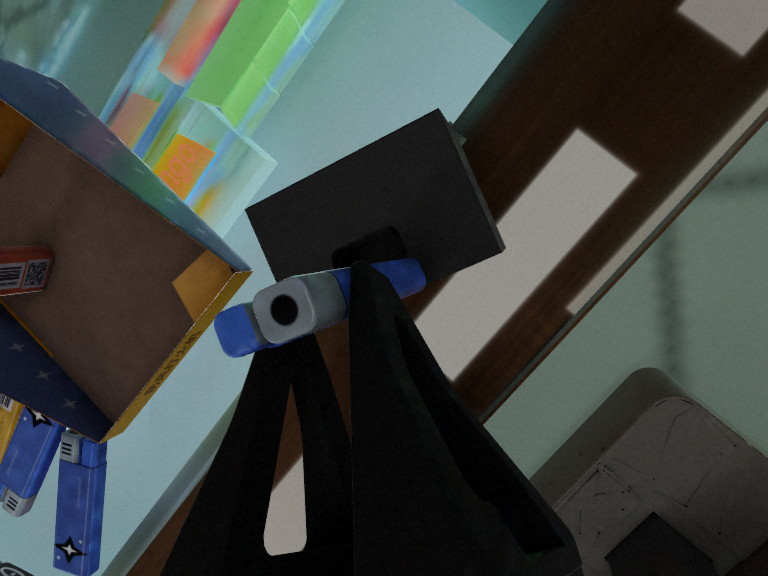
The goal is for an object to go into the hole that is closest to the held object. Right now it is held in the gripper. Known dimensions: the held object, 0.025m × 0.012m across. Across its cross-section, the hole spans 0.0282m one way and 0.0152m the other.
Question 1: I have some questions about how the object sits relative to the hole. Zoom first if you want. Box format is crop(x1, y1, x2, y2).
crop(230, 190, 510, 470)
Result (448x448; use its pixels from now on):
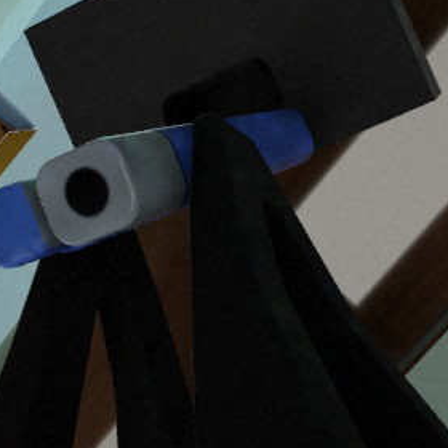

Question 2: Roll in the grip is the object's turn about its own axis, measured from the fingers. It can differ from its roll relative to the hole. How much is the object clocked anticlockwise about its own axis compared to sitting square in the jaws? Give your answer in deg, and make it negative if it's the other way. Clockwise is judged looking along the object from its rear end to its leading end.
-1

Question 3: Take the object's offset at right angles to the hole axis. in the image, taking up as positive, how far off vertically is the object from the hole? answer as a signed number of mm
-9.0 mm

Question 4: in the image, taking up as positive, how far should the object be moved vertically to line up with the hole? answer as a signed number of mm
+9.0 mm
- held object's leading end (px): x=257, y=150
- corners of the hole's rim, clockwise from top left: x=156, y=100, x=262, y=50, x=289, y=111, x=181, y=159
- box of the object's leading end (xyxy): [198, 103, 319, 196]
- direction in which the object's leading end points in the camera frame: [0.33, -0.10, 0.94]
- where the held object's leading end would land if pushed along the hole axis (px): x=269, y=146
